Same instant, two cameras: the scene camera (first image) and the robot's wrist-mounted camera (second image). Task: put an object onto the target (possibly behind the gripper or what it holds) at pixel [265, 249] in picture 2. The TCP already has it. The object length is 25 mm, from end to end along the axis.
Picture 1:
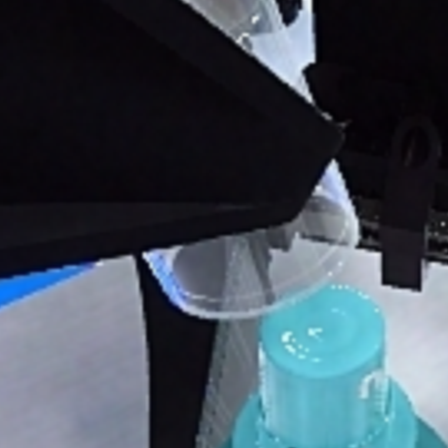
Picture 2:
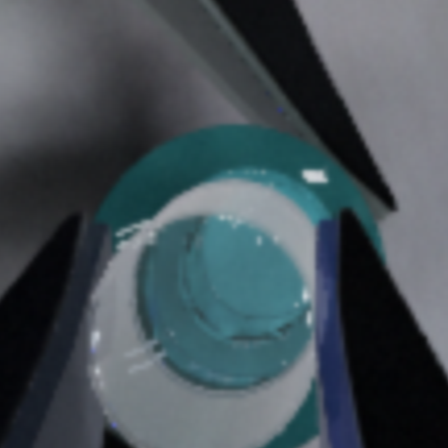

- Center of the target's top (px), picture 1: (323, 325)
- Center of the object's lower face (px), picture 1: (264, 248)
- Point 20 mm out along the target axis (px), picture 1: (316, 192)
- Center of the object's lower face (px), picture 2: (230, 286)
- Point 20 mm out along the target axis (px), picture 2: (283, 228)
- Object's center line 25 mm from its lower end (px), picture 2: (202, 335)
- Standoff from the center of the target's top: 10.4 mm
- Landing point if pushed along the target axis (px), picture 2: (224, 293)
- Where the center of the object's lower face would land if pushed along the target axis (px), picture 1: (272, 312)
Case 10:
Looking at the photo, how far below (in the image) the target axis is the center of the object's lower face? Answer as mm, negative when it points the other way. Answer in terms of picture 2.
4.5
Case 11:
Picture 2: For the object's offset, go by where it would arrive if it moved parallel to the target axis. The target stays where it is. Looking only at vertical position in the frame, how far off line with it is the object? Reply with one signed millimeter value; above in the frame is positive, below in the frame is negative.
-4.5 mm
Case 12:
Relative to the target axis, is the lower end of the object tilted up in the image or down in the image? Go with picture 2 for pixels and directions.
Up
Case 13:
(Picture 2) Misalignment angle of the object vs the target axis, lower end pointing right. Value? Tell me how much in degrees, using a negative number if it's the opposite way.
8
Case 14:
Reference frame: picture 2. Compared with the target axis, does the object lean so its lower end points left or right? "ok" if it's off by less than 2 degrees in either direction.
Right
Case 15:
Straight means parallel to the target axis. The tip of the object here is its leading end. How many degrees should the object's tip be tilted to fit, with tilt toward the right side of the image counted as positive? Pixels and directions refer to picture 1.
-14°
